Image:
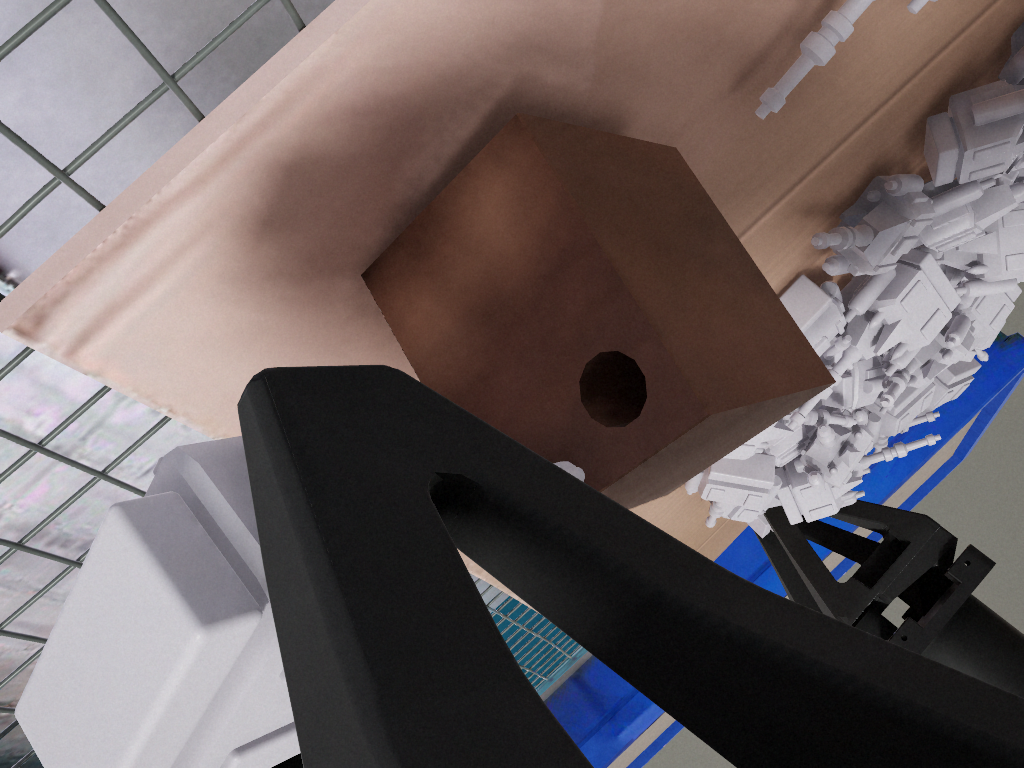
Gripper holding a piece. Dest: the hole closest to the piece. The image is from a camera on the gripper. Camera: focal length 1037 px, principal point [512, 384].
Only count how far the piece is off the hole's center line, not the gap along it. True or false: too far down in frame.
True
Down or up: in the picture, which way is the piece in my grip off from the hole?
down
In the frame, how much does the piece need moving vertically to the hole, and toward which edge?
9.5 mm, toward the top edge
